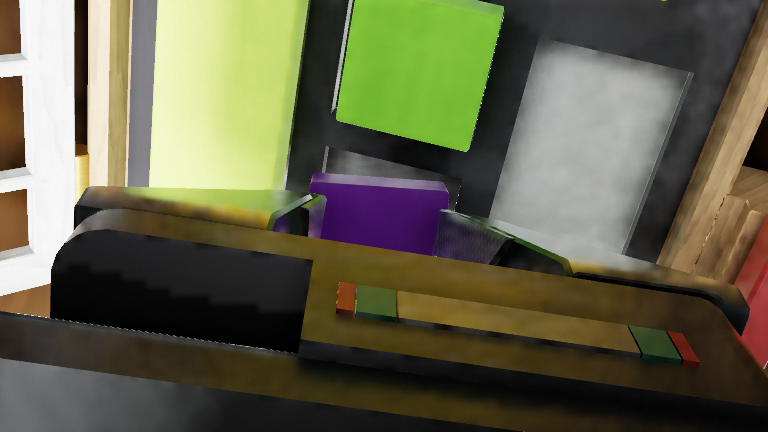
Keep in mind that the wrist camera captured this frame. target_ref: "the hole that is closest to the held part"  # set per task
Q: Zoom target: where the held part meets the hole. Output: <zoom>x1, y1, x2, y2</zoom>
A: <zoom>310, 60, 600, 350</zoom>
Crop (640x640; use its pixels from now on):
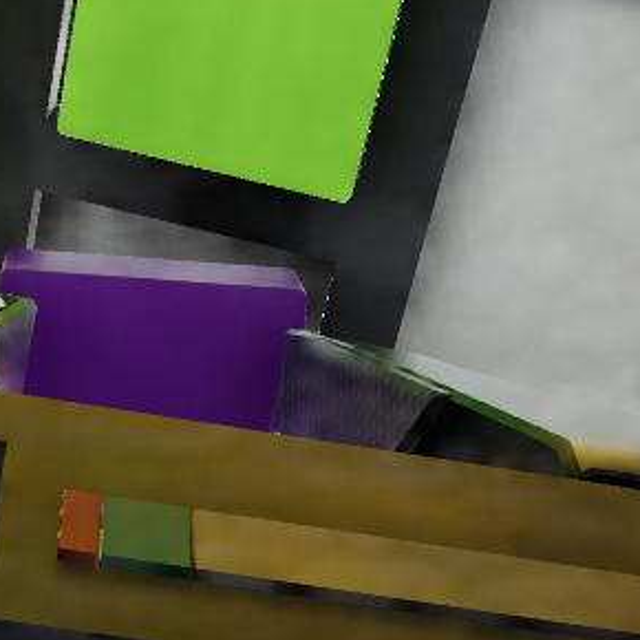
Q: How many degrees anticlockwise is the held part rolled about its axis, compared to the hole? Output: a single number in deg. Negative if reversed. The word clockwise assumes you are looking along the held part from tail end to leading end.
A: +7
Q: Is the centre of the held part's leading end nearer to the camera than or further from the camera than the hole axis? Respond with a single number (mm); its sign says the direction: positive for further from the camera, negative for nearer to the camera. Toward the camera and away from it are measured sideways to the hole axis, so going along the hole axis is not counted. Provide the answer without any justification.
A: 0
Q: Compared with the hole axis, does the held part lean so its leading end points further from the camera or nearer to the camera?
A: further
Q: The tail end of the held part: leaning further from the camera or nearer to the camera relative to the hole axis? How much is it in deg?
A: nearer, 18 deg
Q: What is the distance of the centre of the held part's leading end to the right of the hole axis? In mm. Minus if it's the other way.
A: 0
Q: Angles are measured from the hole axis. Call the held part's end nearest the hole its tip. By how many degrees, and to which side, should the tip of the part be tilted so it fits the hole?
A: 6° to the right
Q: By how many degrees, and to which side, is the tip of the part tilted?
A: 6° to the left
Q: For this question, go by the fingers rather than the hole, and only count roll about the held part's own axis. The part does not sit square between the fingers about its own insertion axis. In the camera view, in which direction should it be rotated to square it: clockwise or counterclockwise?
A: Clockwise
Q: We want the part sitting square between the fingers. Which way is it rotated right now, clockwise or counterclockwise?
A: Right now it's rotated counterclockwise, by 5°.
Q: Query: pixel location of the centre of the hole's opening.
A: [158, 357]
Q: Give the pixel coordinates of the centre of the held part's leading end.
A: [140, 397]
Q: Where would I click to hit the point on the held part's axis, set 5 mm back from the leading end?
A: [141, 411]
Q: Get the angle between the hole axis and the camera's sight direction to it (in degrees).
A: 31 deg
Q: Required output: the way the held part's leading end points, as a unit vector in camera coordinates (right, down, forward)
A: [-0.03, -0.23, 0.97]
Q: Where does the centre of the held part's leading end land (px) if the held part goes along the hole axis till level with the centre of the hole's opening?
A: [157, 353]
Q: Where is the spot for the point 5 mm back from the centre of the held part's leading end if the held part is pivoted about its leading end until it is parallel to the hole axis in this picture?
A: [130, 424]
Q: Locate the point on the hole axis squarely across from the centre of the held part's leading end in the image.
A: [141, 401]
